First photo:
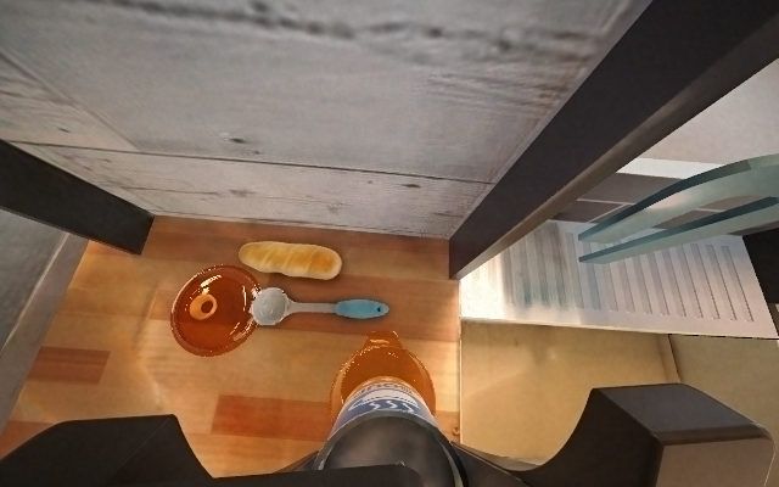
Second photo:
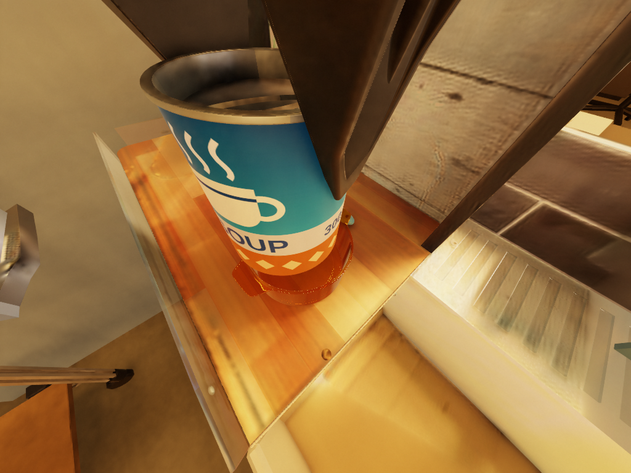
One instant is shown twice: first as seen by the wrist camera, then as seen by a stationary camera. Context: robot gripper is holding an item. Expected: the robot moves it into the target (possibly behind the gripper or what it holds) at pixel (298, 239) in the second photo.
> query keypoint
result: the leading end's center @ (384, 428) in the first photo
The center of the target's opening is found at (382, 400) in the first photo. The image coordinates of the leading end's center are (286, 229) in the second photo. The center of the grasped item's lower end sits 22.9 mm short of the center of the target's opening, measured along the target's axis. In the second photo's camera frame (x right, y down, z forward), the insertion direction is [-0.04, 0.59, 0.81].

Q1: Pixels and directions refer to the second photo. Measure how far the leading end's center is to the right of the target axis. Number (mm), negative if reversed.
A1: -8
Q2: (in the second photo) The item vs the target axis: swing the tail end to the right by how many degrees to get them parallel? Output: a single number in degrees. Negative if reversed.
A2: 0
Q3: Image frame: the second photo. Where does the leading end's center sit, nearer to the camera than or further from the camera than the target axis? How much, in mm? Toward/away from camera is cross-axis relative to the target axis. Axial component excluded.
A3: nearer, 7 mm
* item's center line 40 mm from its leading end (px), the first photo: (385, 458)
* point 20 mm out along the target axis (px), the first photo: (383, 409)
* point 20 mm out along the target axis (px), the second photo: (297, 223)
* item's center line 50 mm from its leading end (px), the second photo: (277, 157)
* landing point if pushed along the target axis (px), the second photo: (289, 248)
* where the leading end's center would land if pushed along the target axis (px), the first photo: (383, 416)
